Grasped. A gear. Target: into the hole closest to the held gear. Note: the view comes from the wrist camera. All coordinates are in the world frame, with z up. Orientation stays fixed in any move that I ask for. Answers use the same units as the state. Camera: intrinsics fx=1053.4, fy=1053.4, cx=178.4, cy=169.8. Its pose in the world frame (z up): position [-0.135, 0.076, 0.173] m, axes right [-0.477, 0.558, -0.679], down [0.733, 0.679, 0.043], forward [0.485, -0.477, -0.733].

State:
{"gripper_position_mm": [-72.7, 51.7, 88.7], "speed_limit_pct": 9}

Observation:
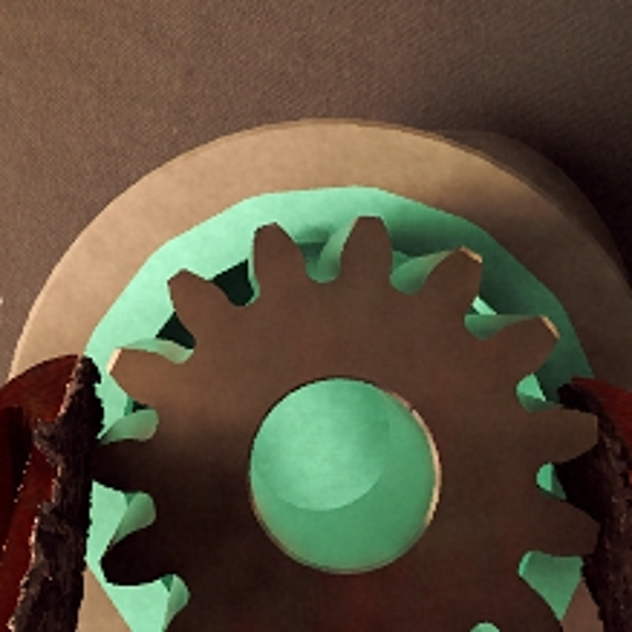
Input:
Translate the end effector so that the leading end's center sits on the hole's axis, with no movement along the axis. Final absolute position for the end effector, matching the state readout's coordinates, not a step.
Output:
[-71.1, 55.7, 87.5]
